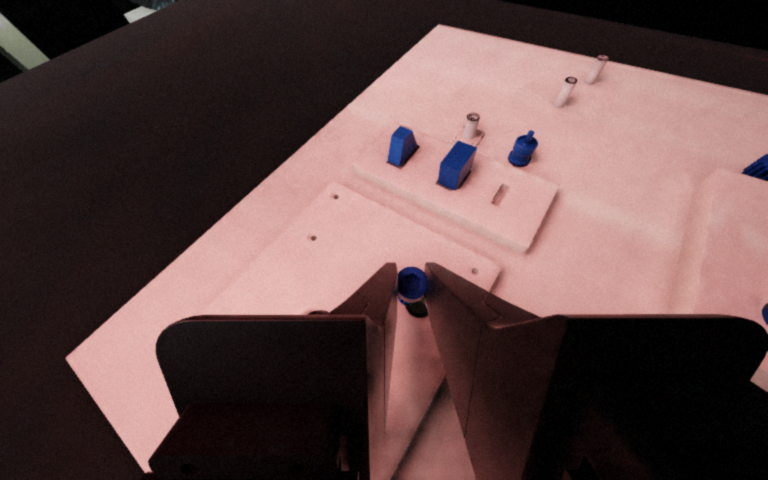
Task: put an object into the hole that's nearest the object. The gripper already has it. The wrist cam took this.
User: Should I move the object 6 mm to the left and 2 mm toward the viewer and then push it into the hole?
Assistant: No. That move goes the wrong way. Tilt the object's upper end 5° to the left and 7° away from the viewer, pivoting on its lower end. Move the object 6 mm to the right and 2 mm toward the viewer. Then push it straight in.

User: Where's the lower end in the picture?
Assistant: (406, 296)

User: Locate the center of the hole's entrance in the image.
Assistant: (418, 304)

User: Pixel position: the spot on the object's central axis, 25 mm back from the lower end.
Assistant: (411, 284)

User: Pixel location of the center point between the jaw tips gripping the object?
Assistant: (407, 275)

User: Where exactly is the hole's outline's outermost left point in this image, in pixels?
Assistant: (409, 303)

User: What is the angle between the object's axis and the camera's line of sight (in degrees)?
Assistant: 12°

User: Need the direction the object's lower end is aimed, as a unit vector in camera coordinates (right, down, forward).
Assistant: [0.00, 0.38, 0.92]

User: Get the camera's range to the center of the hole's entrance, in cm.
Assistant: 13.3 cm

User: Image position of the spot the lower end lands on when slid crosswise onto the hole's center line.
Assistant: (419, 302)

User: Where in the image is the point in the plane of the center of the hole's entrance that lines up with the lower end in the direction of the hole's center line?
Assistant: (406, 298)
